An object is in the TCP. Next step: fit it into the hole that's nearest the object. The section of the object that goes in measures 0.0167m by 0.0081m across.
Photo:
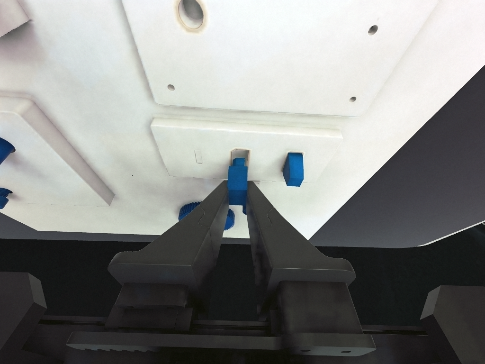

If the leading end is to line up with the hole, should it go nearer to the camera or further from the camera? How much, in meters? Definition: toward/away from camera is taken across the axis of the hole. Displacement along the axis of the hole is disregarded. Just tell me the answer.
0.0029 m nearer
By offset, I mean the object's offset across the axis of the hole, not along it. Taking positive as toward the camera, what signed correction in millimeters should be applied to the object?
+2.9 mm
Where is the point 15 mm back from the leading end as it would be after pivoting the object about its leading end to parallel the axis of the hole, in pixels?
(238, 182)
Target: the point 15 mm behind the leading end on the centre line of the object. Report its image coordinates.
(238, 183)
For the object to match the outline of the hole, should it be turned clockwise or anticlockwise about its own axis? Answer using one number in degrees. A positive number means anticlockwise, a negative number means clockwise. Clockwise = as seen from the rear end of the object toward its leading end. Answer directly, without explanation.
-3
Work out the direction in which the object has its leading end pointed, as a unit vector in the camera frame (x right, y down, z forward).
[0.03, -0.85, 0.53]
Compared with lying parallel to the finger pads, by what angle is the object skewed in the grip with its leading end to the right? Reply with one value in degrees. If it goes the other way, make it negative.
0
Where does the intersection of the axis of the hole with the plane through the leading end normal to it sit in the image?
(239, 162)
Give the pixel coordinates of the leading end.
(239, 165)
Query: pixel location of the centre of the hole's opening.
(239, 159)
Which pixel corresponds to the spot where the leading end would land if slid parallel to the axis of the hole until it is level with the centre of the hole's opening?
(239, 162)
